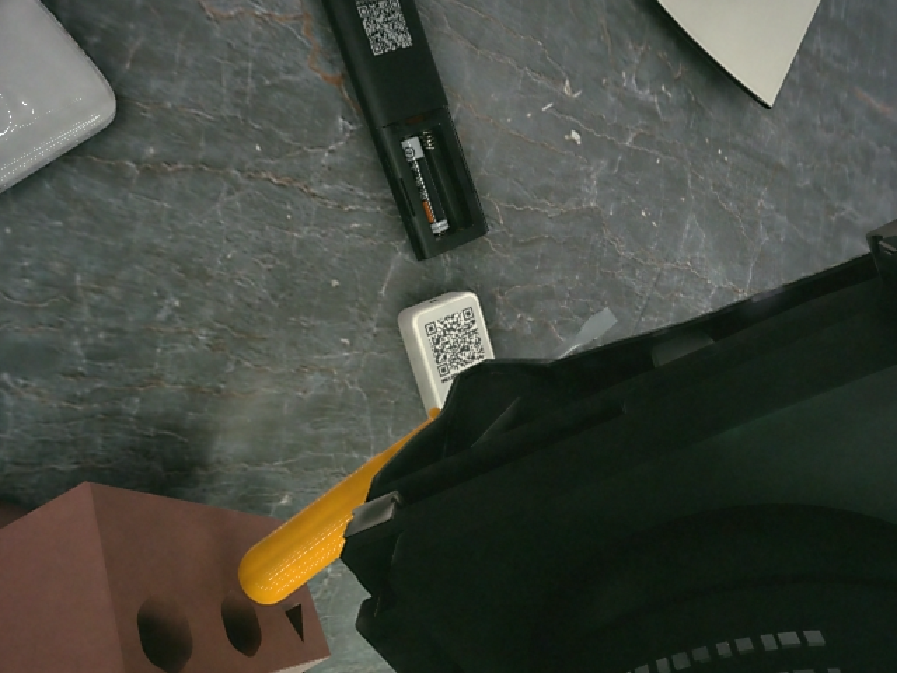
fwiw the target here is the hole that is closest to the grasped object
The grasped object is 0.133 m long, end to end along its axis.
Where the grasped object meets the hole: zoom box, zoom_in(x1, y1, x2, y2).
zoom_in(120, 383, 410, 673)
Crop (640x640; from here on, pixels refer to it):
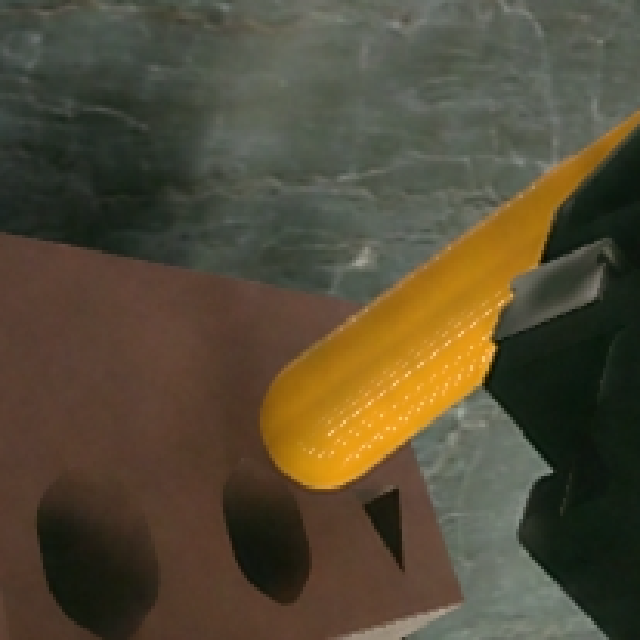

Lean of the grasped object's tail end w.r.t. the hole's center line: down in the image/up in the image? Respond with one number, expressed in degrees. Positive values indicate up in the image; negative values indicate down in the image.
8.2

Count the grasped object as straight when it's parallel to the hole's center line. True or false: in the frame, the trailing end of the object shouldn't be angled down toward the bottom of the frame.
False

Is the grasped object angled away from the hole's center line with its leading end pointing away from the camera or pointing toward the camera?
toward

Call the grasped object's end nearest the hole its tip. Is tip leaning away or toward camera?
toward
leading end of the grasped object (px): (278, 453)
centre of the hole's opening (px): (268, 530)
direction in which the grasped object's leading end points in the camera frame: [-0.80, 0.58, -0.13]
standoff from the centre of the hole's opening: 4.9 mm
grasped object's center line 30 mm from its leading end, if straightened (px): (483, 338)
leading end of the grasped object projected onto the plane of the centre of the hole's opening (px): (244, 472)
